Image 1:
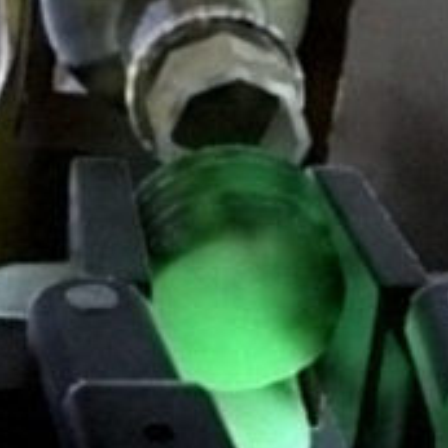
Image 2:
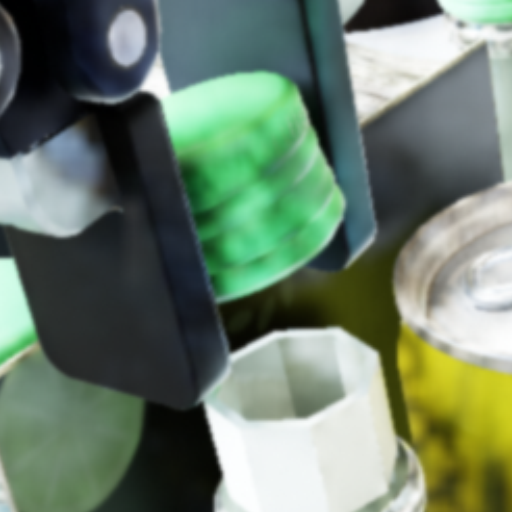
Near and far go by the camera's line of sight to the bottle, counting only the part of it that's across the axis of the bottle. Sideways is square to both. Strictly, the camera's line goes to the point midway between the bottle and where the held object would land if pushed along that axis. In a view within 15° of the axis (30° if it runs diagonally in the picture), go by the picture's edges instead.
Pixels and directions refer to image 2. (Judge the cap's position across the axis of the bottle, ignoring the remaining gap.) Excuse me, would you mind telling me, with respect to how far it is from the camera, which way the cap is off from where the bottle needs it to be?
Too far from the camera
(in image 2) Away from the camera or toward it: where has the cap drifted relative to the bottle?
Away from it
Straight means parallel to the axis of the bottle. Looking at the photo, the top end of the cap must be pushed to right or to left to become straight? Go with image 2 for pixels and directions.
right
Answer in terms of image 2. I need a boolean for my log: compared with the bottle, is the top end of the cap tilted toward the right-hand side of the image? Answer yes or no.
no
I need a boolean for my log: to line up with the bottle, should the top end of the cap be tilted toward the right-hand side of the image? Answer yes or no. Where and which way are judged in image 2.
yes
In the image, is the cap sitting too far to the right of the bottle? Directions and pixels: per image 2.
No
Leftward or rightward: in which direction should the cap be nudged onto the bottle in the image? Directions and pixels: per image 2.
Rightward
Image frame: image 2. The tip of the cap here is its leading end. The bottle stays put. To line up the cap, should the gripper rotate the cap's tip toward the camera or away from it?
Rotate the tip 8° away from the camera.
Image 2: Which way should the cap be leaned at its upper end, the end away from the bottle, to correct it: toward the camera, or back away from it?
Toward the camera
